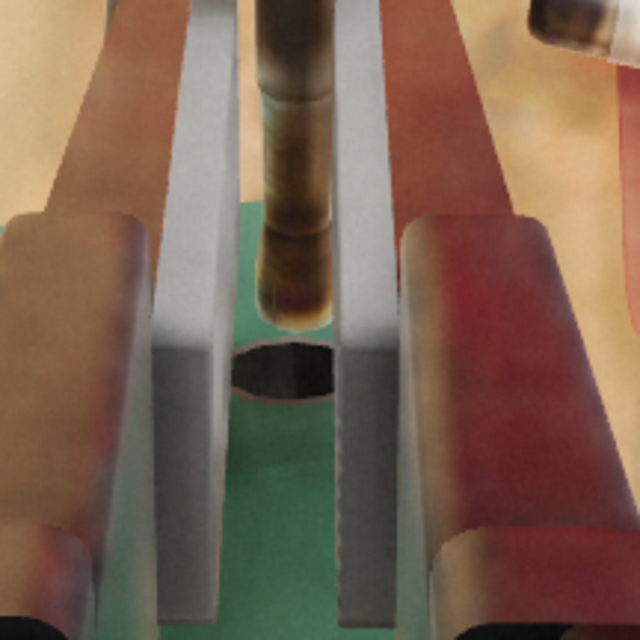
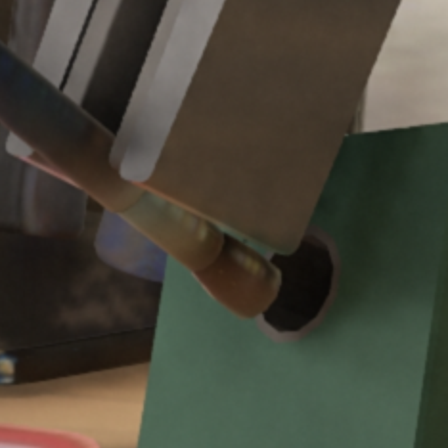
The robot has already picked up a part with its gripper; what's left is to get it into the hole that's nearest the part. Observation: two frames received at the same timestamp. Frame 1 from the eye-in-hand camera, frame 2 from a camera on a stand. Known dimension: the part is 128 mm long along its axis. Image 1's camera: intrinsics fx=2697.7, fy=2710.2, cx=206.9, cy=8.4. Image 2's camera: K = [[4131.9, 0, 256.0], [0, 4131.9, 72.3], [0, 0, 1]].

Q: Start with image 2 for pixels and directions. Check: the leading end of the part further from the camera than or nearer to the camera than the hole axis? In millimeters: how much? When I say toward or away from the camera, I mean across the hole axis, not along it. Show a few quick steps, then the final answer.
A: Image 2: leading end at [256, 291], hole at [295, 283]
Image 1: leading end at [297, 306], hole at [291, 370]
Let g be the gap along the axis, d the offset away from image 2's camera, and s the offset downward in image 2
s ≈ 2.0 mm
In image 2 it looks 3.1 mm out along the axis: 0.74 g + 0.67 d = 3.1
In image 1 it looks 0.5 mm across the axis (right is positive): 0.99 d + 0.11 s = 0.5
Solving: g = 3.9 mm, d = 0.3 mm
Answer: 0.3 mm further
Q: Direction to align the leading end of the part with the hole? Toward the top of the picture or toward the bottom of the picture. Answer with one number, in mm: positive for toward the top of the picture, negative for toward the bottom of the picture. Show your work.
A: Leading end at [256, 291], hole at [295, 283]
Gap along the axis ≈ 4.0 mm
Pushed straight in, it lands at [285, 303]
Its miss has a component of 22.0 px toward the bottom of the picture
Scale that way ≈ 10.83 px/mm
Offset = 22.0 / 10.83 = 2.0 mm
Answer: 2.0
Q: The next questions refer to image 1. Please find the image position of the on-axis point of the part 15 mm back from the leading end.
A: [298, 128]
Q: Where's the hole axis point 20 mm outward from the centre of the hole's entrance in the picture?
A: [287, 99]
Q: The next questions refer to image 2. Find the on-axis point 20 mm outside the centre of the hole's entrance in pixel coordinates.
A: [141, 222]
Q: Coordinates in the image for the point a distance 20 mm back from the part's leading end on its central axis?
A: [119, 179]
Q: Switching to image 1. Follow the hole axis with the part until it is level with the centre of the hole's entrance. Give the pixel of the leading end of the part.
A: [298, 358]
